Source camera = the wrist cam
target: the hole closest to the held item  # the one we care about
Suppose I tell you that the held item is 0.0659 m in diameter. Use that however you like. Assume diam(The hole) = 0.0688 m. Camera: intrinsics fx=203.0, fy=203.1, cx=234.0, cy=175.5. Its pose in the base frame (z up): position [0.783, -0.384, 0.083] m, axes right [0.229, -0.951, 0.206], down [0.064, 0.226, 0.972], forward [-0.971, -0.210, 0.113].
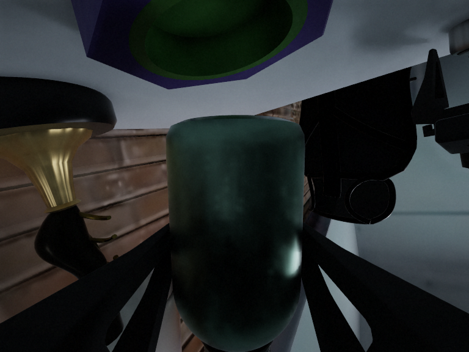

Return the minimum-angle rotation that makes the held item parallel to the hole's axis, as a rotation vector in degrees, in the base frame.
[11, 3, 0]
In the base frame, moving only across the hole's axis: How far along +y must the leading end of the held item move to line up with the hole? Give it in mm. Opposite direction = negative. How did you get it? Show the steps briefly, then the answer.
Move right ≈ 0.6 mm, along [0.27, -0.96, 0.00]
Move to the far side ≈ 3.1 mm, along [-0.96, -0.27, 0.00]
y: 0.6 × -0.96 + 3.1 × -0.27 = -1.4 mm
=> -1.4
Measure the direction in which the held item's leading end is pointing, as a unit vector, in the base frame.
[0.05, -0.19, -0.98]
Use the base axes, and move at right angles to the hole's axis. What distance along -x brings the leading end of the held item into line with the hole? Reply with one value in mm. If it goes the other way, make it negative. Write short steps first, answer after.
Move right ≈ 0.6 mm, along [0.27, -0.96, 0.00]
Move to the far side ≈ 3.1 mm, along [-0.96, -0.27, 0.00]
x: 0.6 × 0.27 + 3.1 × -0.96 = -2.8 mm
=> 2.8
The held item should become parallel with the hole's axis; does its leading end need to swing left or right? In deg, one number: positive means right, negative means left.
-11
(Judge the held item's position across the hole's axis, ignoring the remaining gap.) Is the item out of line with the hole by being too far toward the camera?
Yes
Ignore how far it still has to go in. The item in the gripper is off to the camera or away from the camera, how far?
To the camera, 3.1 mm.
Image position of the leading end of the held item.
[234, 124]
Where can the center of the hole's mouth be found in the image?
[220, 45]
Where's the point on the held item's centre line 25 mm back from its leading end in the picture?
[235, 174]
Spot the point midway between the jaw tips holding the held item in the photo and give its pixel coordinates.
[235, 229]
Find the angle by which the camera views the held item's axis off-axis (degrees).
83
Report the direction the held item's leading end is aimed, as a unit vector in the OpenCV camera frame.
[-0.01, -0.99, -0.12]
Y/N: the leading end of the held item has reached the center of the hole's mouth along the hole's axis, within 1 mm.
no
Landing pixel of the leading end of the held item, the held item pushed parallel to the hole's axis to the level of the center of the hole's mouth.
[218, 42]
